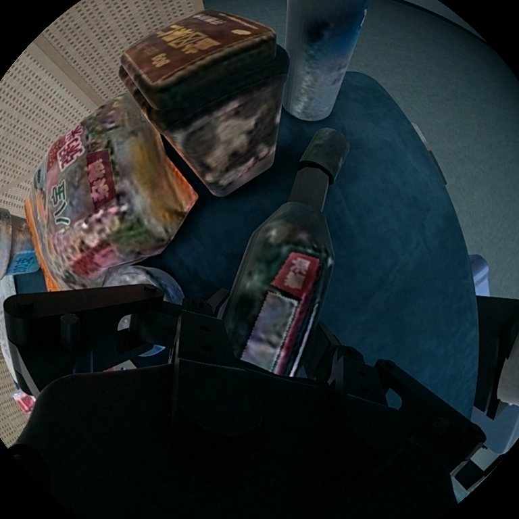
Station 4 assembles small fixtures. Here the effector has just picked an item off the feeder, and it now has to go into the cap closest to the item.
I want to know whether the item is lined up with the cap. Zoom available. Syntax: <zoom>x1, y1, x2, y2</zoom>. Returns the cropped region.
<zoom>230, 120, 400, 290</zoom>
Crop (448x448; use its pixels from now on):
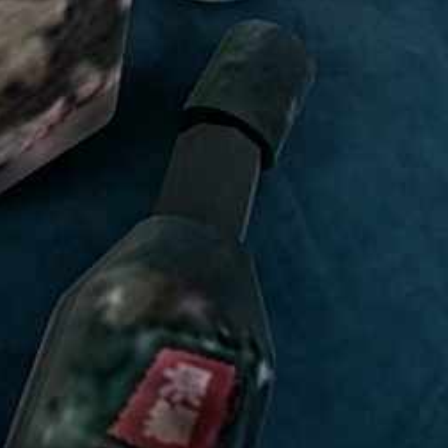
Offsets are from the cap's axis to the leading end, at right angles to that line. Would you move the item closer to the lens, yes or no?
No
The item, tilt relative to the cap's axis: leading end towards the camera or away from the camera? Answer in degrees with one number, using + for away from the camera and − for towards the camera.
9.9
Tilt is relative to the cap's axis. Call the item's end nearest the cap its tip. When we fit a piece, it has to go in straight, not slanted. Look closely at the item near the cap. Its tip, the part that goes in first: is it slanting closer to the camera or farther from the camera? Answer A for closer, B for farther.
B
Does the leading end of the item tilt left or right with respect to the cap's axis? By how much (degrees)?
9.9° left
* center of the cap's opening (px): (225,140)
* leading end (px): (219,151)
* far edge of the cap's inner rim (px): (216,158)
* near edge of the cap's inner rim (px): (236,120)
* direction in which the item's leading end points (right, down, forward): [0.32, -0.92, 0.21]
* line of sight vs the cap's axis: 61.3°
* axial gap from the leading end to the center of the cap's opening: 5 mm
